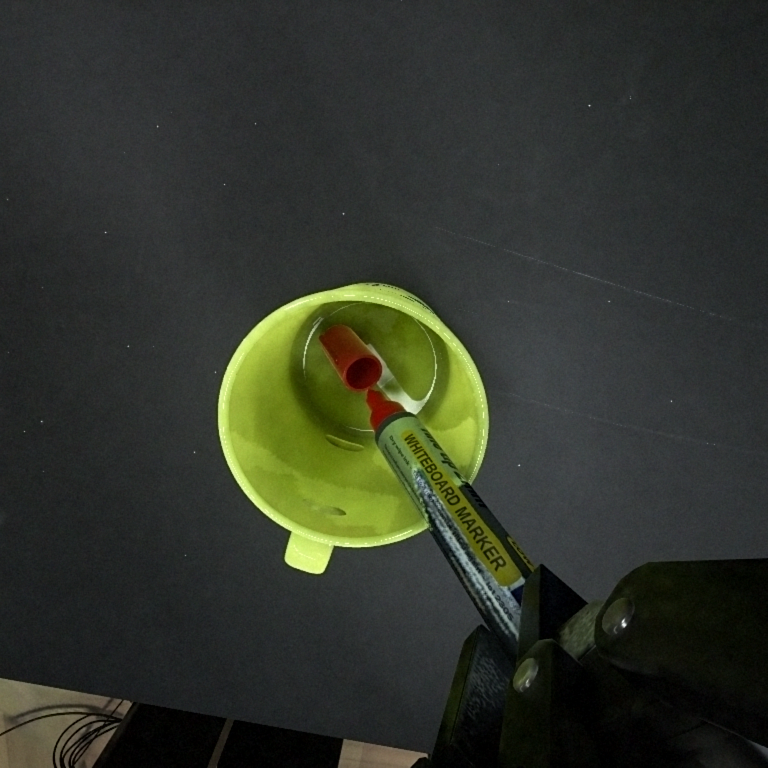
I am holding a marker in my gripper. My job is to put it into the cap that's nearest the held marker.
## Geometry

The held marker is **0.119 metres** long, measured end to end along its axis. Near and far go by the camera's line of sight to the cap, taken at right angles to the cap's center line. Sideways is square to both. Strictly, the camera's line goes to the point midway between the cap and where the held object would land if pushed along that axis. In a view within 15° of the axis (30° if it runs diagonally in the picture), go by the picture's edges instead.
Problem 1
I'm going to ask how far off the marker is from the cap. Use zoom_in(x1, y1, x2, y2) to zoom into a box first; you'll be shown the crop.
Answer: zoom_in(320, 330, 450, 460)
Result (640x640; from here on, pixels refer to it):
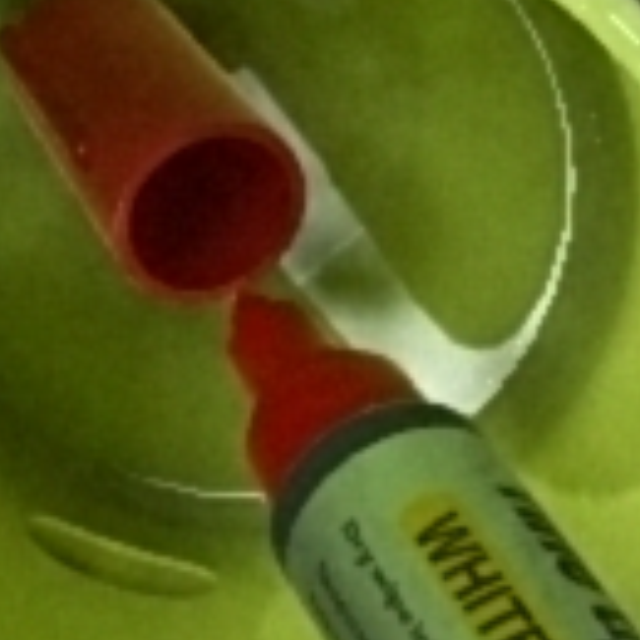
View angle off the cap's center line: 37°
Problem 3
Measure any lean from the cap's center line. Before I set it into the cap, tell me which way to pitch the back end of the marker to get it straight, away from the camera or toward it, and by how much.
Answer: Toward the camera by 2°
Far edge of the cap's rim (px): (253, 270)
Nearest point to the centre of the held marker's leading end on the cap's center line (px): (260, 277)
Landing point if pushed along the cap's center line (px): (194, 234)
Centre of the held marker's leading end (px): (241, 297)
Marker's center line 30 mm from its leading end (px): (396, 522)
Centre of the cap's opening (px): (212, 215)
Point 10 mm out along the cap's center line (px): (256, 272)
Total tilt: 3°
